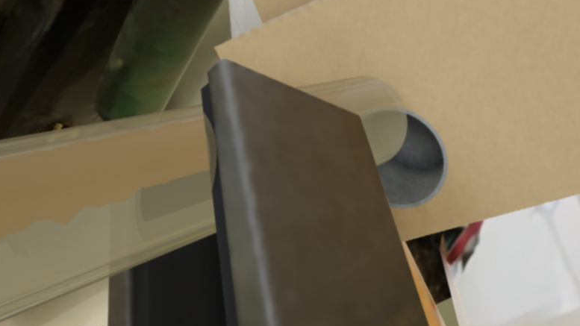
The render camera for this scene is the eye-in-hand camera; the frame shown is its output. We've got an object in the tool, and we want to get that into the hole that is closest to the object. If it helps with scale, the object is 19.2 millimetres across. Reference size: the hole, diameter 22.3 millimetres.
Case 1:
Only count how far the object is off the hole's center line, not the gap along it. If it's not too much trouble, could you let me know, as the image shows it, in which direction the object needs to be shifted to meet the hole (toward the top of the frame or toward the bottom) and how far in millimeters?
Toward the bottom of the frame, 10 mm
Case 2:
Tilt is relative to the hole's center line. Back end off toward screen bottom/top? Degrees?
Toward screen top, 11.1°
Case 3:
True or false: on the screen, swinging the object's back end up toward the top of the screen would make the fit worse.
True
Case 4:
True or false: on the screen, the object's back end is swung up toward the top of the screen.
True
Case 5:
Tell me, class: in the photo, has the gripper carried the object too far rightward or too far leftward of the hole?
It has carried it too far leftward.
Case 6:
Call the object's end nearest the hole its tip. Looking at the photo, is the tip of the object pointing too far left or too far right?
It's pointing too far right.
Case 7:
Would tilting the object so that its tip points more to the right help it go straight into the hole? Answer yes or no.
no
